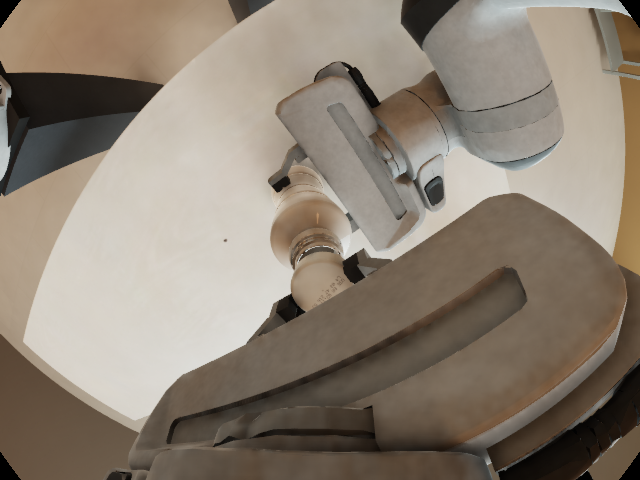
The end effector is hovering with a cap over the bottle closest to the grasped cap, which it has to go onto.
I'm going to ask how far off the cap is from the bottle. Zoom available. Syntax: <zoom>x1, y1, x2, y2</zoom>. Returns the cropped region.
<zoom>260, 230, 360, 330</zoom>
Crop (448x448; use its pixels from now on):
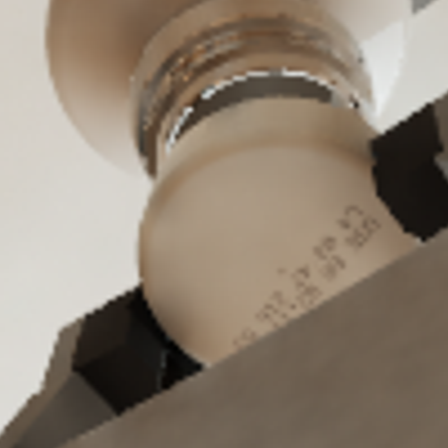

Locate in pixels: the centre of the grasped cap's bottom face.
(285, 226)

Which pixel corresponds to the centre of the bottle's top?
(267, 161)

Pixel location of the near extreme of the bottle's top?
(240, 69)

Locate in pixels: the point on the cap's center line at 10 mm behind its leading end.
(281, 259)

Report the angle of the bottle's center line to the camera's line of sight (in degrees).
34.8°

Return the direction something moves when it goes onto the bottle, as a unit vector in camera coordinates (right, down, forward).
[-0.16, -0.46, 0.87]

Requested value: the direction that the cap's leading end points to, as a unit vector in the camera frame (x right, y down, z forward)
[0.07, -0.29, 0.95]

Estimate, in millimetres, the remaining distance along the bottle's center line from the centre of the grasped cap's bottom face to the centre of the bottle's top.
17.2 mm

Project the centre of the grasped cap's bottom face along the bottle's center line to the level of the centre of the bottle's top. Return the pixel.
(265, 159)

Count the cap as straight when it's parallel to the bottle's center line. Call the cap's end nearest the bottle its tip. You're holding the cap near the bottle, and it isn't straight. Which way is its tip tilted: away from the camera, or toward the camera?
away

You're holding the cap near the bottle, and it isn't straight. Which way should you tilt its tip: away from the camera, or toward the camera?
toward

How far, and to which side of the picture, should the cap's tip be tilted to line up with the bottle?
10.1° to the left

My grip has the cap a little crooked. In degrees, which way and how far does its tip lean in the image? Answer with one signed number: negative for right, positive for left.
-10.1°
